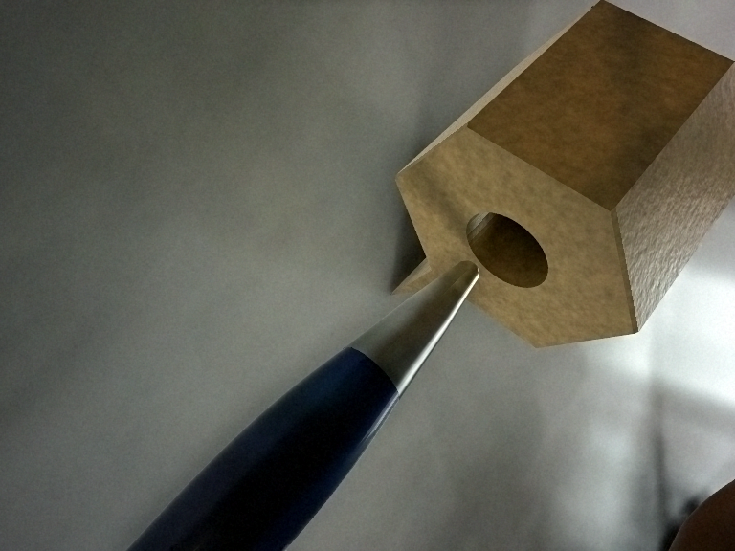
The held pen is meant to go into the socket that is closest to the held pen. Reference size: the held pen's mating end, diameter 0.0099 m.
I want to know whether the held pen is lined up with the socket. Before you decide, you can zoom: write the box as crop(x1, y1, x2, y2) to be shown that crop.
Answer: crop(200, 150, 570, 520)
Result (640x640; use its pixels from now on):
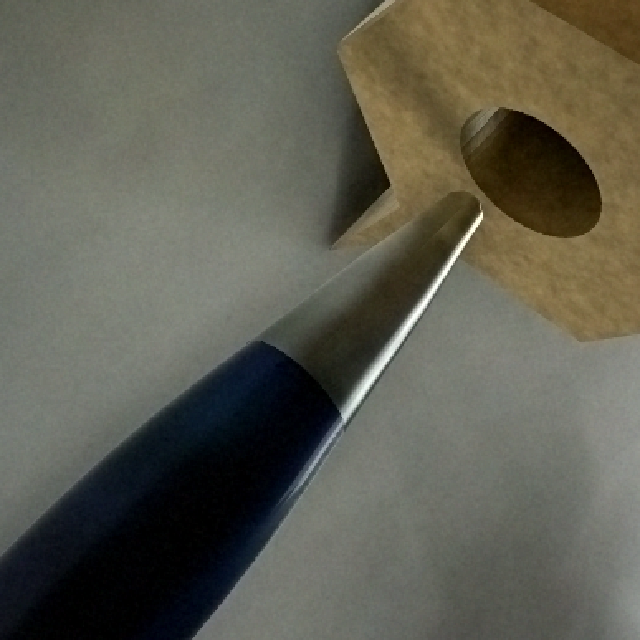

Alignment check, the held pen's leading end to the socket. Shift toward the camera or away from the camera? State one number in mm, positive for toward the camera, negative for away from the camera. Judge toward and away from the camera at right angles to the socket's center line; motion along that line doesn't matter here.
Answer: 4.0

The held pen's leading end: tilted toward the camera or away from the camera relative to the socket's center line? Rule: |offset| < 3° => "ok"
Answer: ok

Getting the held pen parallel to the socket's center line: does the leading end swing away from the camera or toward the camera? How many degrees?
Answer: 1.4° away

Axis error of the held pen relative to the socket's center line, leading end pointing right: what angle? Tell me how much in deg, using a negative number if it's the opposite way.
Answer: 1.5

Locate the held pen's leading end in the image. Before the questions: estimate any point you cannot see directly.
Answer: (470, 203)

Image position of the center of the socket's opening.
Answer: (528, 174)

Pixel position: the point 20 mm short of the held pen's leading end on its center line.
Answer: (279, 398)

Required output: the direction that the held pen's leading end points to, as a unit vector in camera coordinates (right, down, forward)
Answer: [0.67, -0.62, 0.41]

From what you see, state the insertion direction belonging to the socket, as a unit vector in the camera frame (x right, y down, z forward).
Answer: [0.64, -0.63, 0.43]

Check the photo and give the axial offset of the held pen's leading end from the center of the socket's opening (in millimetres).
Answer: 2.3

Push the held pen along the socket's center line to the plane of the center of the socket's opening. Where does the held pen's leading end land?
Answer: (488, 183)

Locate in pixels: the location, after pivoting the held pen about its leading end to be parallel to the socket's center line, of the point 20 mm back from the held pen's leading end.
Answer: (287, 402)
